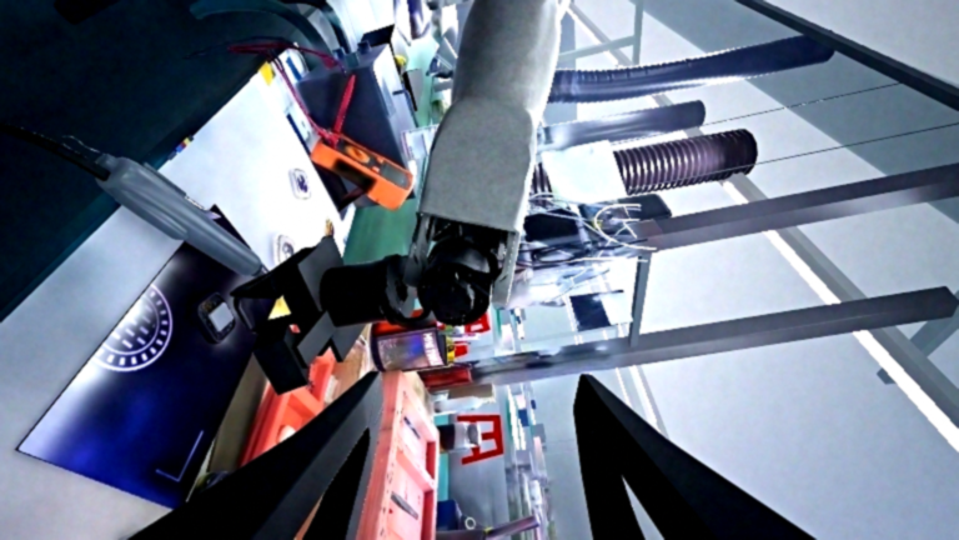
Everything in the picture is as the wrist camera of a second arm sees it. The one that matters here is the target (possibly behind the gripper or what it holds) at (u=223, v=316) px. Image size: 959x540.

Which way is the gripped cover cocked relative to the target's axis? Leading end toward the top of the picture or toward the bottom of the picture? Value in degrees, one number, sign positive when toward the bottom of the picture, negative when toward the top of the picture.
2
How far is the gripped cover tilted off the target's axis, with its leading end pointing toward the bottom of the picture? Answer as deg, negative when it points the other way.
2
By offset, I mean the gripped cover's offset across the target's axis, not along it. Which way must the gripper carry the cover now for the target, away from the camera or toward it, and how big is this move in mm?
Toward the camera, 3 mm.
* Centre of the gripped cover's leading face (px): (249, 310)
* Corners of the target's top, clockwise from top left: (210, 314), (225, 301), (235, 318), (220, 331)
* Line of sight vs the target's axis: 50°
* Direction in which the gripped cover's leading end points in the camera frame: [-0.97, 0.22, 0.04]
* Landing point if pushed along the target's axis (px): (225, 314)
